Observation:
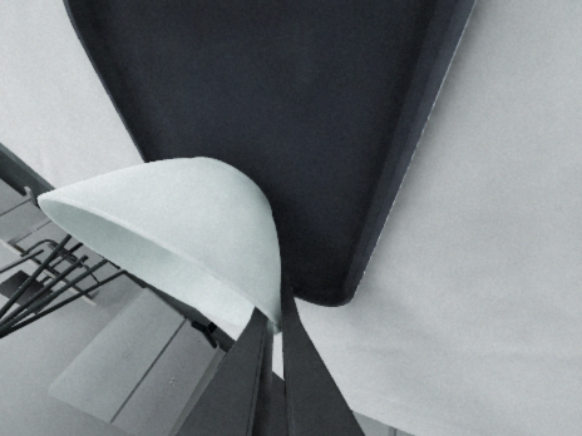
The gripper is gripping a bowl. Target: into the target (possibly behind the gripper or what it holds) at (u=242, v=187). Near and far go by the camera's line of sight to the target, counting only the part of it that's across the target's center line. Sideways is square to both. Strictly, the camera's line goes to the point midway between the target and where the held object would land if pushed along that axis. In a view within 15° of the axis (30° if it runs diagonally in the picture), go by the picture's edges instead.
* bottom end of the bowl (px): [225, 200]
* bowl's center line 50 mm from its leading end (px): [179, 271]
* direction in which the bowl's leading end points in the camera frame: [0.39, -0.80, 0.45]
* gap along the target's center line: 7 mm
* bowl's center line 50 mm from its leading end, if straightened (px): [168, 260]
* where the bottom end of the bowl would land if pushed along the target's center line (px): [231, 194]
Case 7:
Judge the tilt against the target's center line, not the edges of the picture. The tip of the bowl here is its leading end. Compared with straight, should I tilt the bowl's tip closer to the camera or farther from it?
Farther from the camera.
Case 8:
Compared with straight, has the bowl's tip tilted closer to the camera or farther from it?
Closer to the camera.
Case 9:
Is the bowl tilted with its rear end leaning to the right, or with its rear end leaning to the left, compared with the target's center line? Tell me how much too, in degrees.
right, 8°
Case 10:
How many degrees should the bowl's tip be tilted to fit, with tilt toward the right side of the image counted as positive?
8°
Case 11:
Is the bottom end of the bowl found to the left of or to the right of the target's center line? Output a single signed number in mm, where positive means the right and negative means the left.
-2
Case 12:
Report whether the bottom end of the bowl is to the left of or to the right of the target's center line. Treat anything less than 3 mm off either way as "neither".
neither
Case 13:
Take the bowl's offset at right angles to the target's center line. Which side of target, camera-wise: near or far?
Far.
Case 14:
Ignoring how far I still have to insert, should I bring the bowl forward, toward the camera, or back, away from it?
I should bring it forward.
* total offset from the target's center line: 12 mm
